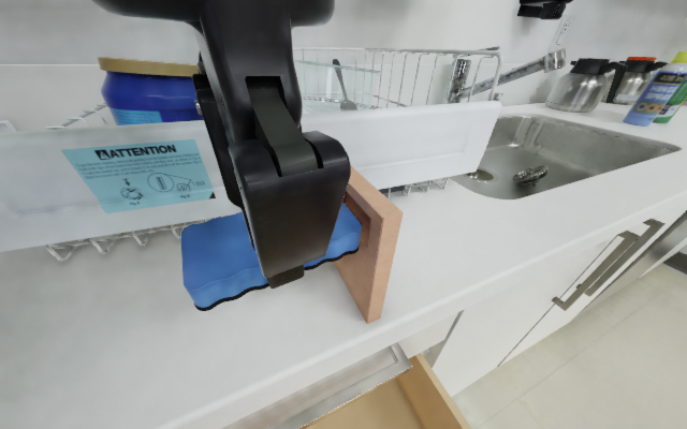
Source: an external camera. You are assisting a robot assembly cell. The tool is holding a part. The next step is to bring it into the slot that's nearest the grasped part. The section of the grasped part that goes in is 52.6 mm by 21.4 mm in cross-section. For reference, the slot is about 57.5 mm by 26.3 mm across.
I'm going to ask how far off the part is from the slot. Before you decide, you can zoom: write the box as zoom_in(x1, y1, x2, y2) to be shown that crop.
zoom_in(140, 30, 470, 360)
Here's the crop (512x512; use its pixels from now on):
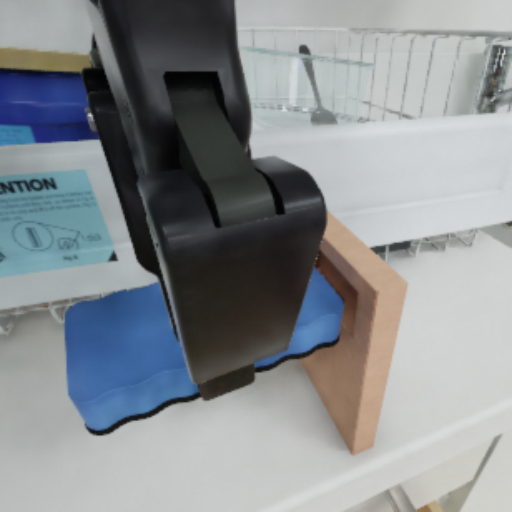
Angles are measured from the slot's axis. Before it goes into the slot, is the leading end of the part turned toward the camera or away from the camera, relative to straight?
away
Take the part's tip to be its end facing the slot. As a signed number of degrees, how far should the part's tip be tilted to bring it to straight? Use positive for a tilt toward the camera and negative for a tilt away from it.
+3°
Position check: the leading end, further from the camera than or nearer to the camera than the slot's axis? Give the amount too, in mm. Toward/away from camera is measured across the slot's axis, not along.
further, 6 mm
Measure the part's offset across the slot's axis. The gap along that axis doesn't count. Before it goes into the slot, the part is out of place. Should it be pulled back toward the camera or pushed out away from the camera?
Pulled back
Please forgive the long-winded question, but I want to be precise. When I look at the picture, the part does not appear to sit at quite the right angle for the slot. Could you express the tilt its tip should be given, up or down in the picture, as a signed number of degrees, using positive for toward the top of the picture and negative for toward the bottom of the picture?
-3°
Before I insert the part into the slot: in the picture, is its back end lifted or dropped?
Dropped
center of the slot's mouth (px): [326, 281]
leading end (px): [320, 290]
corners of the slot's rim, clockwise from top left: [303, 230], [358, 292], [353, 339], [303, 272]
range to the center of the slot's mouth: 17.6 cm
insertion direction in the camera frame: [0.91, -0.23, 0.35]
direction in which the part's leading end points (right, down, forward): [0.87, -0.27, 0.40]
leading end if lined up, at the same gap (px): [322, 282]
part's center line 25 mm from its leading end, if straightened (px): [272, 303]
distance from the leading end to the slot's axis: 7 mm
